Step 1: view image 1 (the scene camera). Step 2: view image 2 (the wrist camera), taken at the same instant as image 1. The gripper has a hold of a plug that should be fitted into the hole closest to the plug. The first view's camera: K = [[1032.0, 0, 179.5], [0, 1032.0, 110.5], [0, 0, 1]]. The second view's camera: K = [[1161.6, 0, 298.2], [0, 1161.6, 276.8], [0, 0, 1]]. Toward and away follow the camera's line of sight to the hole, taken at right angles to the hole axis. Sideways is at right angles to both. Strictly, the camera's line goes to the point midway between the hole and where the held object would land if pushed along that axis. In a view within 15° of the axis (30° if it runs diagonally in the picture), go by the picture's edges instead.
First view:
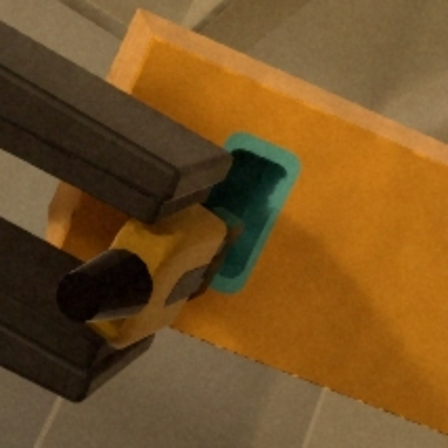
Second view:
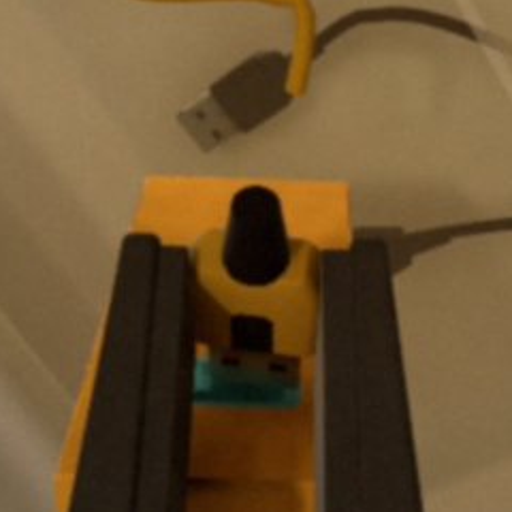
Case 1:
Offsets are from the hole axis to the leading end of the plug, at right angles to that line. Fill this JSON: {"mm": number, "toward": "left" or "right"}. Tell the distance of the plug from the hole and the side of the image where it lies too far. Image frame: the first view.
{"mm": 5, "toward": "left"}

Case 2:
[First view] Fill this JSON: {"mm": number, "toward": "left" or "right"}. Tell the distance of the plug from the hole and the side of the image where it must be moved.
{"mm": 5, "toward": "right"}

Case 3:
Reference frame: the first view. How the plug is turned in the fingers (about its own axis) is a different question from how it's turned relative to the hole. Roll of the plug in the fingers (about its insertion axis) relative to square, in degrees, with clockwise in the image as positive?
7°

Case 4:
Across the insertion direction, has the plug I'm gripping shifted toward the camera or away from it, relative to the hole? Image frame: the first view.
It has shifted away from the camera.

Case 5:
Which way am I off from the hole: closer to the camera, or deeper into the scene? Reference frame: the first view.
Deeper into the scene.

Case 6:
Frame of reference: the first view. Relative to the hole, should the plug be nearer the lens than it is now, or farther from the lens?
Nearer

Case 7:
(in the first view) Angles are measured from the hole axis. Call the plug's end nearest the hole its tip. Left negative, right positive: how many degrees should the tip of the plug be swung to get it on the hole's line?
-21°

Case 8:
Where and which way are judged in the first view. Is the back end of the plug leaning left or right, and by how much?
Left, 21°

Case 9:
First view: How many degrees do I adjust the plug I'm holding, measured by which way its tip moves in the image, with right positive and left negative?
-21°

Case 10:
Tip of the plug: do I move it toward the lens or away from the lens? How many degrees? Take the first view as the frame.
Toward the lens, 23°

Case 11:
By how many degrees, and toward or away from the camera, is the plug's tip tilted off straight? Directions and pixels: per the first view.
23 degrees, away from the camera.

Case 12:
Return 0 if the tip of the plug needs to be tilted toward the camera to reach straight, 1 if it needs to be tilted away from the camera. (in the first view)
0

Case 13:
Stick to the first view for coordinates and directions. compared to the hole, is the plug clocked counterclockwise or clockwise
clockwise

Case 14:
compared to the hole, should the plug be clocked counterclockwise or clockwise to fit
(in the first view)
counterclockwise
